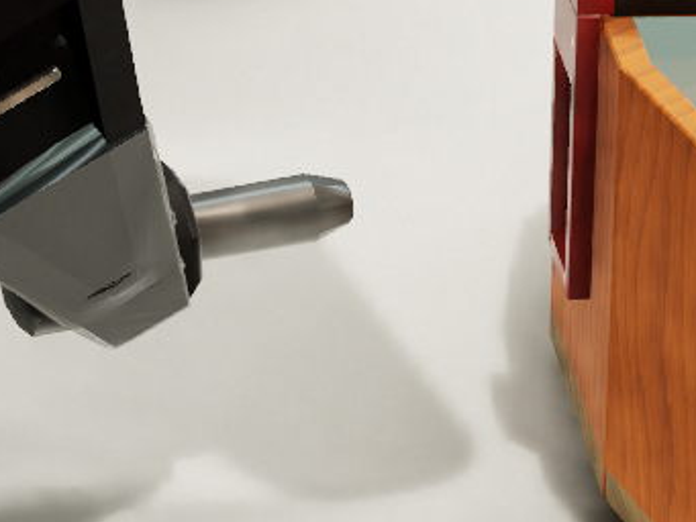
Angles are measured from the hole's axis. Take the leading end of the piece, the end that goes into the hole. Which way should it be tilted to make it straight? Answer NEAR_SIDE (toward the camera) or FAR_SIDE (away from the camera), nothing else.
NEAR_SIDE
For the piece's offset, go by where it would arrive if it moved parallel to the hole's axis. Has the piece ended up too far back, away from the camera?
Yes
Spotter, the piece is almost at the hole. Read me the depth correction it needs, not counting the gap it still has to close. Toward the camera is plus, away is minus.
+6.9 mm
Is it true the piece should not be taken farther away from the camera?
Yes
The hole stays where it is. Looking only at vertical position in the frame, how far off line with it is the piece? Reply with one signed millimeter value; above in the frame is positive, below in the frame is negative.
-3.9 mm
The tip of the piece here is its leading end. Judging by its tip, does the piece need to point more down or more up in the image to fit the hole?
down
